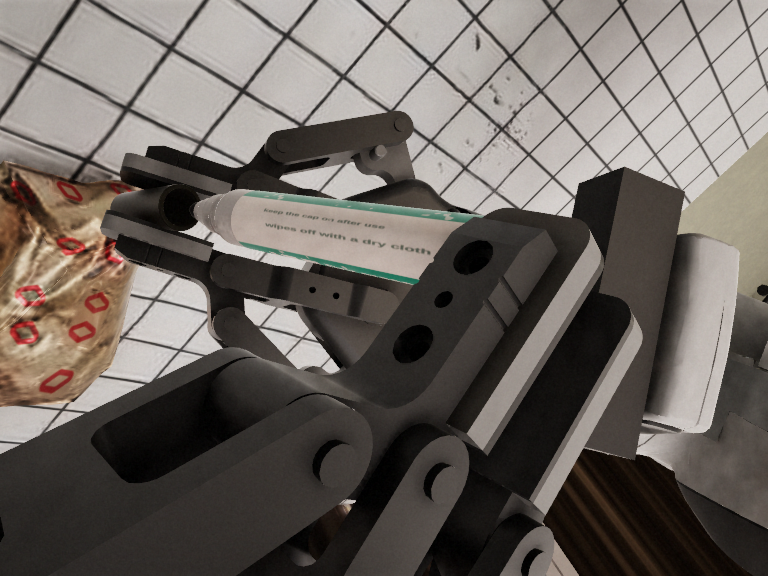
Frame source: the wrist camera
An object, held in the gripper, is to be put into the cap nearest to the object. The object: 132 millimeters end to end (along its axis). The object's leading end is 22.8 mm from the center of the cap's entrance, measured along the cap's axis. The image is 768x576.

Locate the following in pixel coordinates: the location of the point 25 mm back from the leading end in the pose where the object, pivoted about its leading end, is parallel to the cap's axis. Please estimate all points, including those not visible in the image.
(234, 206)

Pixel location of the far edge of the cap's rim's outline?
(198, 206)

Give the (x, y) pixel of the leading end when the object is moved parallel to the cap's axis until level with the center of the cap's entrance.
(156, 211)

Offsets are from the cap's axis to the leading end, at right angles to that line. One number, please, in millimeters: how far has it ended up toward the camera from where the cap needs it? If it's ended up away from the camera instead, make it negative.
+9 mm

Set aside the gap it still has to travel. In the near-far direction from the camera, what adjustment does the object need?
Move it farther from the camera.

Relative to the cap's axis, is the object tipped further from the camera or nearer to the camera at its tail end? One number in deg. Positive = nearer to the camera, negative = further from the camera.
1

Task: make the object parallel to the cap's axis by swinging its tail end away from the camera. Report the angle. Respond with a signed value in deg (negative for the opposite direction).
1

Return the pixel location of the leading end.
(190, 209)

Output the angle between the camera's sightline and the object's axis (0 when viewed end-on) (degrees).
28

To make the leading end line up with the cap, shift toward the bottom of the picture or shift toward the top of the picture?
up

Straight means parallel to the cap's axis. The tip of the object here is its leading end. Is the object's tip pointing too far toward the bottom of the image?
No

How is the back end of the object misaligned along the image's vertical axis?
Tilted down

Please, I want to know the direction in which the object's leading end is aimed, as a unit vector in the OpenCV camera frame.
[-0.68, -0.16, 0.71]

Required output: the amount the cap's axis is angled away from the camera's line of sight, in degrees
28

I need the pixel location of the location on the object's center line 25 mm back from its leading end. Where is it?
(233, 216)

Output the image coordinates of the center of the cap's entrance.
(181, 207)
